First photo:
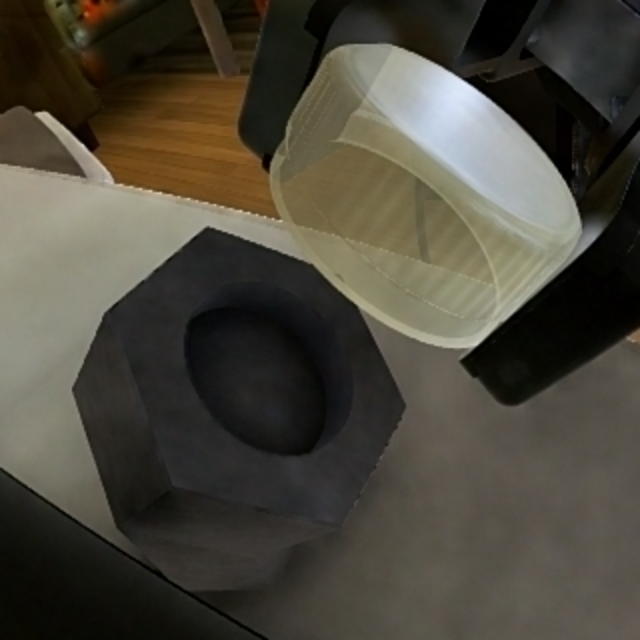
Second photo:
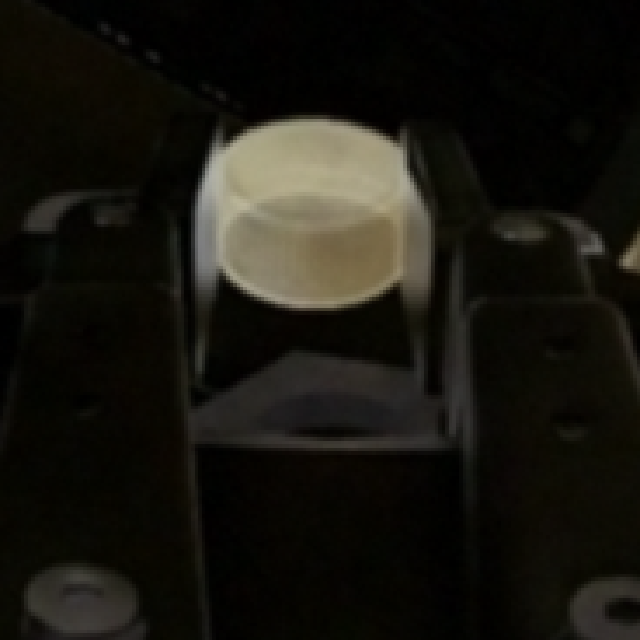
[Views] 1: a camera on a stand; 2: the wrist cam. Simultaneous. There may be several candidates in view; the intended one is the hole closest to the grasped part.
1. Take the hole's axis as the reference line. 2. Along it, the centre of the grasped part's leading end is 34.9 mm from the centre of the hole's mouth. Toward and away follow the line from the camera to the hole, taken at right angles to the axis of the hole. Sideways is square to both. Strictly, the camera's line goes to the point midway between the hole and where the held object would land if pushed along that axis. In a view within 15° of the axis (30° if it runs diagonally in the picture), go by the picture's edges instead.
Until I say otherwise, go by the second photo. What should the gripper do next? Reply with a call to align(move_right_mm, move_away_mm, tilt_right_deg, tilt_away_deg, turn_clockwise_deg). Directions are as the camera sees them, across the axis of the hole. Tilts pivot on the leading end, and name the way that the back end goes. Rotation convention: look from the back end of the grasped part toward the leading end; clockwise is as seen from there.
align(-0.6, -6.8, -5, 2, 0)
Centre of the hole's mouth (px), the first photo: (274, 362)
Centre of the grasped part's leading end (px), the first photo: (395, 228)
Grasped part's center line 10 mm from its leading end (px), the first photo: (452, 150)
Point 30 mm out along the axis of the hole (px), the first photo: (398, 239)
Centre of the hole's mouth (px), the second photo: (326, 456)
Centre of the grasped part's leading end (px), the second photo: (312, 245)
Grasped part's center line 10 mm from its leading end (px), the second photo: (314, 185)
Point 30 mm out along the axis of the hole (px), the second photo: (313, 304)
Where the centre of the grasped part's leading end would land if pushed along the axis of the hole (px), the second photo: (327, 424)
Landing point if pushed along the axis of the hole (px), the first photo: (243, 383)
